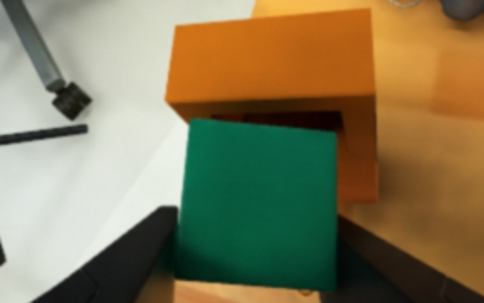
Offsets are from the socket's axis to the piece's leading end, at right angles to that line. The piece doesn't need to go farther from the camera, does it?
Yes, it does.
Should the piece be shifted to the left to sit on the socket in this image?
No
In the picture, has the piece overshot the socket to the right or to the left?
It has overshot to the left.
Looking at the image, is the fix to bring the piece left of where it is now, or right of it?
The fix is to bring it right.
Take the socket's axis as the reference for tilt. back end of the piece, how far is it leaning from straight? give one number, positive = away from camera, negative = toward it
+5°
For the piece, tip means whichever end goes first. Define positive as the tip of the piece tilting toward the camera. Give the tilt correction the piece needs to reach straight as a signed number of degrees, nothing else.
-5
